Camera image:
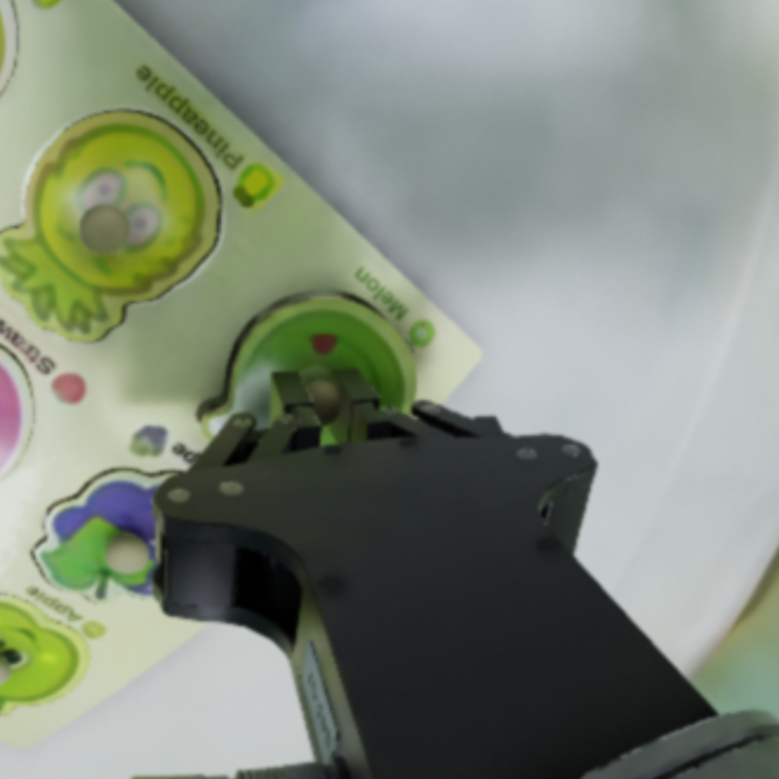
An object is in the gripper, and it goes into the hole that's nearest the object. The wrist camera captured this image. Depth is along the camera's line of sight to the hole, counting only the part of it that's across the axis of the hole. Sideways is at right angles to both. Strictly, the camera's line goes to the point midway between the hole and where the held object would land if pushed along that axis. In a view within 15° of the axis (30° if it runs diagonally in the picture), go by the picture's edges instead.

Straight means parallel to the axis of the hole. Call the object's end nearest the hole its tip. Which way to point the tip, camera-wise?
Toward the camera.
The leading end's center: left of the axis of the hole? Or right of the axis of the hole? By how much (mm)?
left, 0.5 mm
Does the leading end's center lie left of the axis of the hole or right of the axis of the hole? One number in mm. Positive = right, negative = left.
-0.5
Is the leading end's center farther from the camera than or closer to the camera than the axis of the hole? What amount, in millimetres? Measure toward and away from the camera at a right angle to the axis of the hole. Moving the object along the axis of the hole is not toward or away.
farther, 0.6 mm
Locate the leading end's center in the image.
(309, 405)
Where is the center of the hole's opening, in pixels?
(302, 393)
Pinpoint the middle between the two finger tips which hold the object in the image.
(312, 398)
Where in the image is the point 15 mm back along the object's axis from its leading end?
(321, 421)
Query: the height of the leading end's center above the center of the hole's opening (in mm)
6.6 mm
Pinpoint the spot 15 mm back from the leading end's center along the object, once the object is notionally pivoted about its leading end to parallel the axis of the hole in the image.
(325, 428)
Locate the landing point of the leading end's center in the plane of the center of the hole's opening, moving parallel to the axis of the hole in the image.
(302, 396)
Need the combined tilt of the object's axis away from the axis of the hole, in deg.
10 degrees
